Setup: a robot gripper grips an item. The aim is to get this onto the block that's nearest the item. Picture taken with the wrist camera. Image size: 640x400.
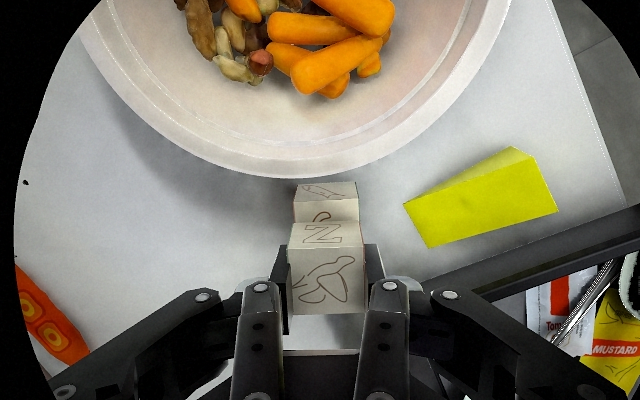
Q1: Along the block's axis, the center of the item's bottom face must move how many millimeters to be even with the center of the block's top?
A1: 2.7 mm
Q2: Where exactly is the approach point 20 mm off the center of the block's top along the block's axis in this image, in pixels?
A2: (327, 248)
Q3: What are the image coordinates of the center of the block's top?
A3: (327, 230)
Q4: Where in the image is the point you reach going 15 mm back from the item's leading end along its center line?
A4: (327, 265)
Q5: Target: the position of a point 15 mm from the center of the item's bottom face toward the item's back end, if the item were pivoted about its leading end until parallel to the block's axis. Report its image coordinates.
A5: (327, 265)
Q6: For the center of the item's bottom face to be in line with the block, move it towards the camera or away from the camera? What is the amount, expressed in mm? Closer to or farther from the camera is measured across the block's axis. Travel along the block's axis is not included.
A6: 9.2 mm towards
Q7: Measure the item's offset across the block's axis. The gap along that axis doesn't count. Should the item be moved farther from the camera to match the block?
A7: No
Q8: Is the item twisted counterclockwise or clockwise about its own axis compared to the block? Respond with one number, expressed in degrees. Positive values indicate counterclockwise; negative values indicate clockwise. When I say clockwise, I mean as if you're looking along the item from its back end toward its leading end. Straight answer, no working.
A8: -1
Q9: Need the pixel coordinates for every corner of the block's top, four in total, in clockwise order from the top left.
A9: (291, 201), (359, 197), (362, 258), (297, 261)
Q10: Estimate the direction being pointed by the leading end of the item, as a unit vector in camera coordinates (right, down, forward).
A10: [0.02, -0.30, 0.95]
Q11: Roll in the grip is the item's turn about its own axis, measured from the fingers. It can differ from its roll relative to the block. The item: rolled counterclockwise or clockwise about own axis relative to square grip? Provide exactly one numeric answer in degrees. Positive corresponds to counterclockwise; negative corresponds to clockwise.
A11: +1
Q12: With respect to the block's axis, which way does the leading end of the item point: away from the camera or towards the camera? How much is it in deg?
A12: 0 deg
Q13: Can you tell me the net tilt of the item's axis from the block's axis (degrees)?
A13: 0
